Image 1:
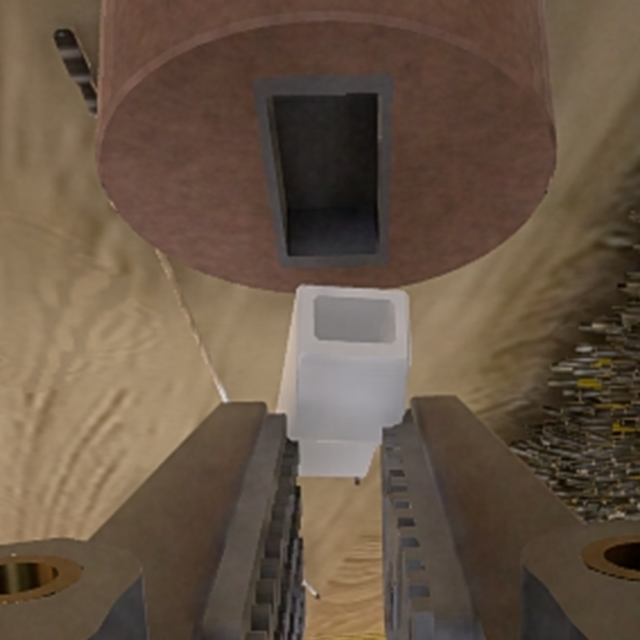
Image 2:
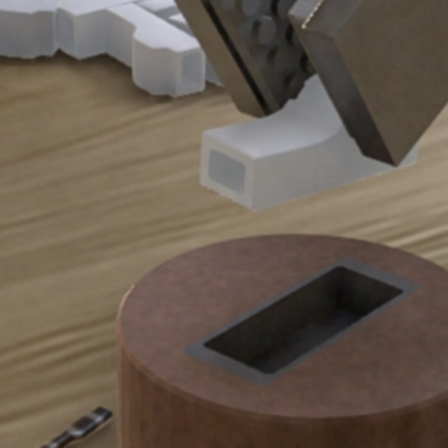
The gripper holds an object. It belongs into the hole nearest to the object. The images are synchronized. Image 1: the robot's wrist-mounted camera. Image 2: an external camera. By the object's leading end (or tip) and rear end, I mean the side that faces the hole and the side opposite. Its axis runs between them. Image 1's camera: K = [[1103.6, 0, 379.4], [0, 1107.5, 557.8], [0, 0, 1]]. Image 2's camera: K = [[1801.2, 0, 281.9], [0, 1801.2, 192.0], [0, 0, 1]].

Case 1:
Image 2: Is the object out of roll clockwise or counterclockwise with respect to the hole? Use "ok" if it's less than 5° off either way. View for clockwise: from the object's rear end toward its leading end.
Clockwise

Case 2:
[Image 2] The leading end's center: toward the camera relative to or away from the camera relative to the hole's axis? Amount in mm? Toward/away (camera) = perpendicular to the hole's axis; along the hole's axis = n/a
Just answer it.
Toward, 0.4 mm

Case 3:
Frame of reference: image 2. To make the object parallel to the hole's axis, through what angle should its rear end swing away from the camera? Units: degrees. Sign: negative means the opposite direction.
-3

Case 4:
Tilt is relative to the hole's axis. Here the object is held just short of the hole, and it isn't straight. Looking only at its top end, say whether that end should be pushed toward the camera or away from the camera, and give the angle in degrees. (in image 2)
Toward the camera, 3°

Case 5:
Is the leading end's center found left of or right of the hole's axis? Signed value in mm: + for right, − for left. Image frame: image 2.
-0.2

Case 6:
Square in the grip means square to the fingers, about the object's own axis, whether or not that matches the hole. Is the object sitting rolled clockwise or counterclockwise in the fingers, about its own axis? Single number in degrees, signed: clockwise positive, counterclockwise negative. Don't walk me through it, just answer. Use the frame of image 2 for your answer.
8

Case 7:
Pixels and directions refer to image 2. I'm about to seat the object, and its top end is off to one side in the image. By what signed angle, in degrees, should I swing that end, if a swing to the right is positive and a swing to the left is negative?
-2°

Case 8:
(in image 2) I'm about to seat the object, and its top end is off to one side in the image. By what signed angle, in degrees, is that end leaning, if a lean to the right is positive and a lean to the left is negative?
2°

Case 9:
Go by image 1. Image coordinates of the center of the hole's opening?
[328, 184]

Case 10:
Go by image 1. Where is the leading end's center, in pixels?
[334, 360]

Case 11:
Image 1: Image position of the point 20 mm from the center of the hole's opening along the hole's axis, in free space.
[333, 363]

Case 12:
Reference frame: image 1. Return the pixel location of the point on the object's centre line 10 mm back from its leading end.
[337, 454]

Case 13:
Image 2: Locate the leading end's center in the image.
[310, 174]

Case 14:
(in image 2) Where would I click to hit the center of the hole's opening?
[306, 317]

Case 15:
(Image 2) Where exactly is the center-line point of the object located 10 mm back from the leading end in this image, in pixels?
[316, 94]

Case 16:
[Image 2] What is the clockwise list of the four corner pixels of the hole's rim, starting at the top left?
[200, 345], [339, 265], [406, 290], [269, 375]

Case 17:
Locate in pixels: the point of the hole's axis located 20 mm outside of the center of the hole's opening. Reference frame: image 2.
[312, 169]

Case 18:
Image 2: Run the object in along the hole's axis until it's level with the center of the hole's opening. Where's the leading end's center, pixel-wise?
[304, 318]

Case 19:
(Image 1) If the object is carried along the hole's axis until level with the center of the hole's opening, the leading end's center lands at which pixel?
[330, 187]

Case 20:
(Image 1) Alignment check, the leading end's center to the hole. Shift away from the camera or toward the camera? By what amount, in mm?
Toward, 0.4 mm
